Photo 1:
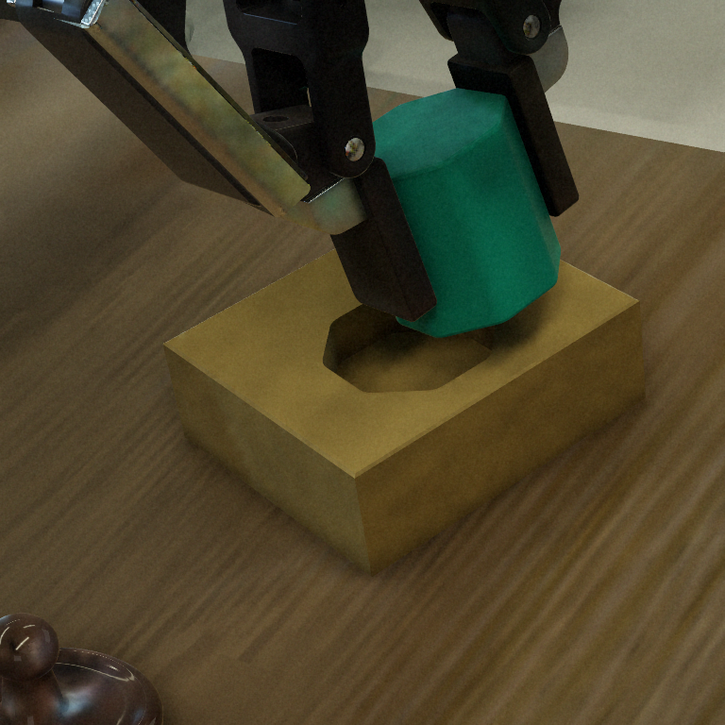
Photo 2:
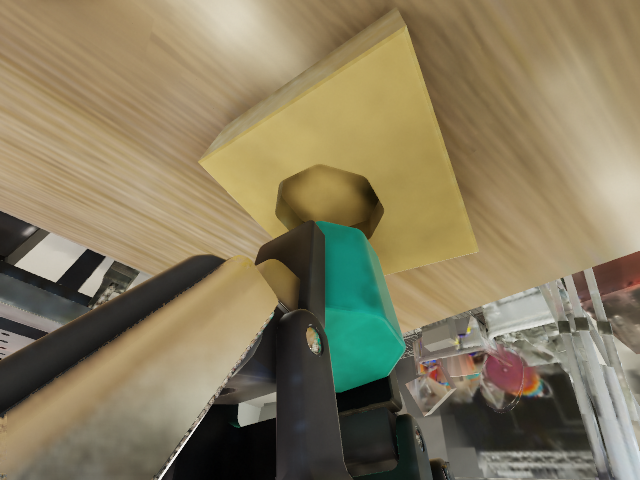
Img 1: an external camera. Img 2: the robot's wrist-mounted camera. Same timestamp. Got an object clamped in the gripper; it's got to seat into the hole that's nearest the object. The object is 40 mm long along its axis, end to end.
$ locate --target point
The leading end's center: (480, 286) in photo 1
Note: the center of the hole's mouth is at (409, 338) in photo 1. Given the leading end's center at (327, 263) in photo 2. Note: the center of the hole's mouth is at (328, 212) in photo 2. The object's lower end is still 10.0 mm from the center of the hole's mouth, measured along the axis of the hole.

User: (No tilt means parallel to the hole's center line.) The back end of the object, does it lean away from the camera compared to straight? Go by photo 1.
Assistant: Yes
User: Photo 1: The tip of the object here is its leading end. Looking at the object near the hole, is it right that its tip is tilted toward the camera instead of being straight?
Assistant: Yes
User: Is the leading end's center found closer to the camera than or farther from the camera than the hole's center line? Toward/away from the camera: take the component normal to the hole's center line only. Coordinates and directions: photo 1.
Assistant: Farther
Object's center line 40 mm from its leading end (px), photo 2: (331, 358)
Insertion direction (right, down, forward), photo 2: [0.11, -0.72, 0.68]
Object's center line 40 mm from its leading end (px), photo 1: (421, 131)
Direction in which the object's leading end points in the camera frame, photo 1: [0.34, 0.81, 0.48]
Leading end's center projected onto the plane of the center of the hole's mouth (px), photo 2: (329, 244)
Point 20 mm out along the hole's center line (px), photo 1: (398, 265)
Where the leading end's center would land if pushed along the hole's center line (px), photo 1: (484, 322)
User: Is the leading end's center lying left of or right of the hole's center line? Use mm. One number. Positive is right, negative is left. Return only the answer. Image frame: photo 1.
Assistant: 17
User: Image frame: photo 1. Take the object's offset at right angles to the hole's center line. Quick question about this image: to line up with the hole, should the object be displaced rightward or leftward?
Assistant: It should be displaced leftward.
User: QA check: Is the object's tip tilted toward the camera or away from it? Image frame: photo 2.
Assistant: The tip is tilted 12° away from the camera.
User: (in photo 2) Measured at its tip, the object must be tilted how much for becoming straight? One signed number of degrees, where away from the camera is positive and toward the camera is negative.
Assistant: -12°
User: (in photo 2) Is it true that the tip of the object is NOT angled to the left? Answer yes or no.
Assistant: no
